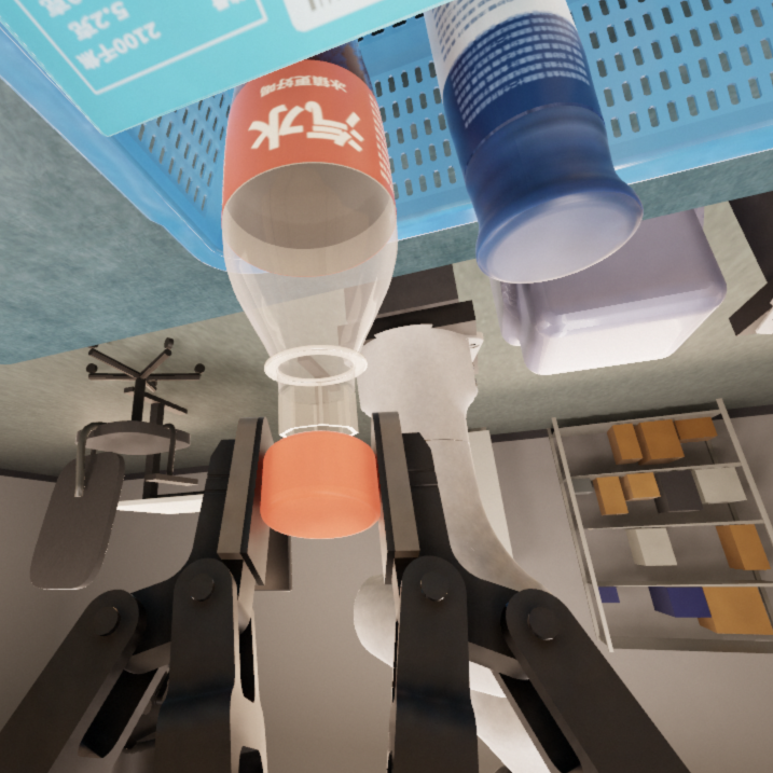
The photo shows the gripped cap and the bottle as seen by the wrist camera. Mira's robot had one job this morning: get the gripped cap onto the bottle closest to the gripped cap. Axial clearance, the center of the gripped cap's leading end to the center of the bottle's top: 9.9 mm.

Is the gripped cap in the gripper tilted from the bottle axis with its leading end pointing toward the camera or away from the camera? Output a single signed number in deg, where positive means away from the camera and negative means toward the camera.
19
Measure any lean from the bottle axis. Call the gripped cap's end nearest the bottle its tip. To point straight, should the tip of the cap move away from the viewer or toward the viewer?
toward
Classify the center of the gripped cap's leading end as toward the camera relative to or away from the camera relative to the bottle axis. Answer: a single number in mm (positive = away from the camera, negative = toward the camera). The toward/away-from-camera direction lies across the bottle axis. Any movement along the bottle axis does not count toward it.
-15
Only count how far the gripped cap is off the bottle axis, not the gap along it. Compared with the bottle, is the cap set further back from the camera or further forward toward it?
Further forward
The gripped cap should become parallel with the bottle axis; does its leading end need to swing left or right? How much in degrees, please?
1° left
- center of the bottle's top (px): (319, 434)
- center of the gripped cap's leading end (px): (319, 457)
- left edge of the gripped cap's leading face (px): (264, 459)
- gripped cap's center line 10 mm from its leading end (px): (320, 493)
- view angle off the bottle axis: 77°
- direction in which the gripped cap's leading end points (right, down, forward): [0.00, -0.76, 0.65]
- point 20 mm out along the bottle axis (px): (322, 502)
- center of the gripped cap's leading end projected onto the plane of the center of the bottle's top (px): (317, 421)
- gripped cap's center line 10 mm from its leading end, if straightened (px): (321, 497)
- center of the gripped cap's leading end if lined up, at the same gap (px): (320, 466)
